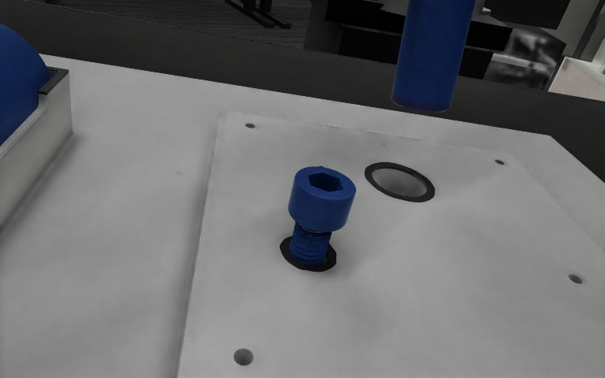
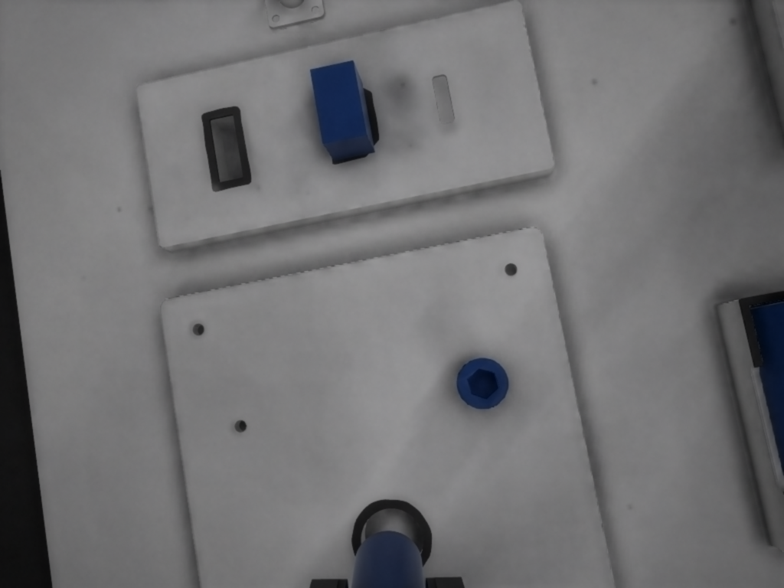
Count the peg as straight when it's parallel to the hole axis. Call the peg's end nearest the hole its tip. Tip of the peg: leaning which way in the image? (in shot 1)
Right
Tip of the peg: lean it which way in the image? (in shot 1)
Left
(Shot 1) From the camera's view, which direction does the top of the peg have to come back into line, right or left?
Right
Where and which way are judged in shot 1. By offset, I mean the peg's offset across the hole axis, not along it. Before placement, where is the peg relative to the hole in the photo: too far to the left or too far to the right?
It's too far to the left.
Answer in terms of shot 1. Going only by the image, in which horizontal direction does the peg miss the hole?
Leftward
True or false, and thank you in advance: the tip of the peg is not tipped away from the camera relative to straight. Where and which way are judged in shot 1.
True
